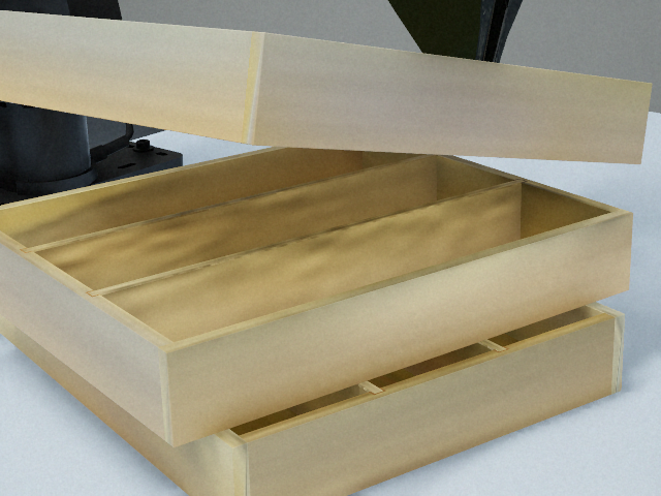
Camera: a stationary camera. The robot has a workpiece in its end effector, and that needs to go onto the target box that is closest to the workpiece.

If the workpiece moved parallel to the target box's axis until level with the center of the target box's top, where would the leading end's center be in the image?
(309, 209)
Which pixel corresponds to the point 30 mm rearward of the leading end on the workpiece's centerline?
(313, 66)
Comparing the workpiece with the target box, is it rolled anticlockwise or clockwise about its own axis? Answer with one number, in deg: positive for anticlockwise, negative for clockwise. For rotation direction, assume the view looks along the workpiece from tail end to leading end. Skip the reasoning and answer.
8.1
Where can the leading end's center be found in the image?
(306, 129)
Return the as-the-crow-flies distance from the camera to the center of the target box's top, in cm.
63.8 cm
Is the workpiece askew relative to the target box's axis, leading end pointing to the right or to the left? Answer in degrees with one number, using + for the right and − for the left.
-8.1
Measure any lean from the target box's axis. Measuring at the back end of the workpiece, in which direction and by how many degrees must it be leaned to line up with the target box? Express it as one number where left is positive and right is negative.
+8.1°
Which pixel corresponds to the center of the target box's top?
(288, 213)
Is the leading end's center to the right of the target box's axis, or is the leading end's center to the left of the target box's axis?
right
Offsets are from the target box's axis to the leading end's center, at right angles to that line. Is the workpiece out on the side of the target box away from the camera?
Yes
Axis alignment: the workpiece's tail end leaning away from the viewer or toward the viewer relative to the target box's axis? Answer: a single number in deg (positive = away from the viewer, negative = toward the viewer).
12.1
